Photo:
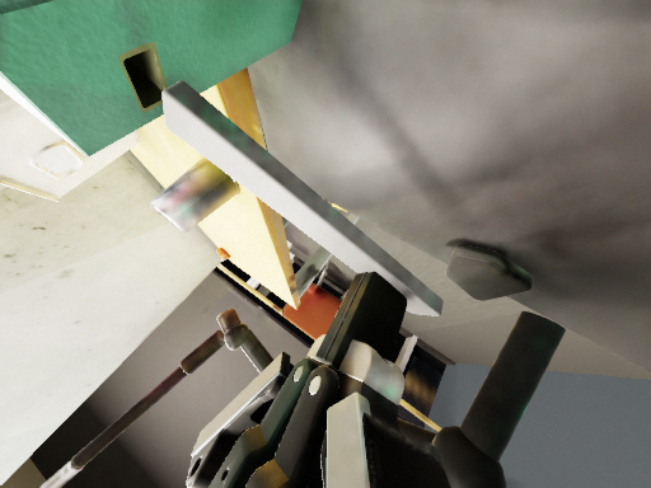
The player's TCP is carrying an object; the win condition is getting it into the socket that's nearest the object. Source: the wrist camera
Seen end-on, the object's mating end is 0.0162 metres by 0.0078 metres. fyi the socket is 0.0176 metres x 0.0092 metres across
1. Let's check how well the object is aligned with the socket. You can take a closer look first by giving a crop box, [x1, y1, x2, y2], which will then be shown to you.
[100, 0, 360, 260]
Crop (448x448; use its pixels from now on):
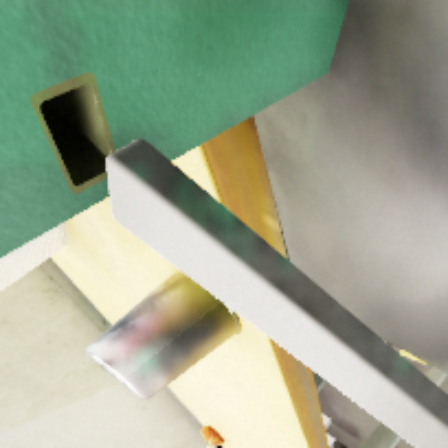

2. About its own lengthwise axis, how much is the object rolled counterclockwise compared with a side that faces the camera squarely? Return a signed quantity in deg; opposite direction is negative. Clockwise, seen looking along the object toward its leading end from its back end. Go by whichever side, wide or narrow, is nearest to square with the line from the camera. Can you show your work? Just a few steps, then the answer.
Across its leading end, its midline runs from (103, 188) to (137, 166)
Square to the camera, that would run from (107, 195) to (133, 159)
So it's rolled about 32° clockwise
So: -32

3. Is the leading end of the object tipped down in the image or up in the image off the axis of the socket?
Down

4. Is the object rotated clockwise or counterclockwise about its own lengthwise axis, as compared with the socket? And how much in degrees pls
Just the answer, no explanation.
6° clockwise

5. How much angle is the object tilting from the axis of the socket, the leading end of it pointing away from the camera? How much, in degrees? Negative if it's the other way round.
-3

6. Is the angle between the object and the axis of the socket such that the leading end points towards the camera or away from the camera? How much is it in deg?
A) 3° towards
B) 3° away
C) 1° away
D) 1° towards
A

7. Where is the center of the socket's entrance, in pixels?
(82, 139)

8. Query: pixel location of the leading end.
(120, 177)

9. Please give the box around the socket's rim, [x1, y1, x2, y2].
[37, 81, 115, 188]

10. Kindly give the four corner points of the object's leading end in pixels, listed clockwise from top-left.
(95, 150), (133, 129), (140, 198), (109, 218)

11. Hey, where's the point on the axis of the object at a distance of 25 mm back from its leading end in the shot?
(244, 275)

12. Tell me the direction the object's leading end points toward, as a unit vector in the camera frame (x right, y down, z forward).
[-0.76, -0.59, -0.28]

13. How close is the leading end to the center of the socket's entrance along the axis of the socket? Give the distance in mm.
8.8 mm

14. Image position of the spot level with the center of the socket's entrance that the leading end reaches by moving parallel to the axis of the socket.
(75, 135)

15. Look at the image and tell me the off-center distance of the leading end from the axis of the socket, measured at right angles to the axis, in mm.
1.6
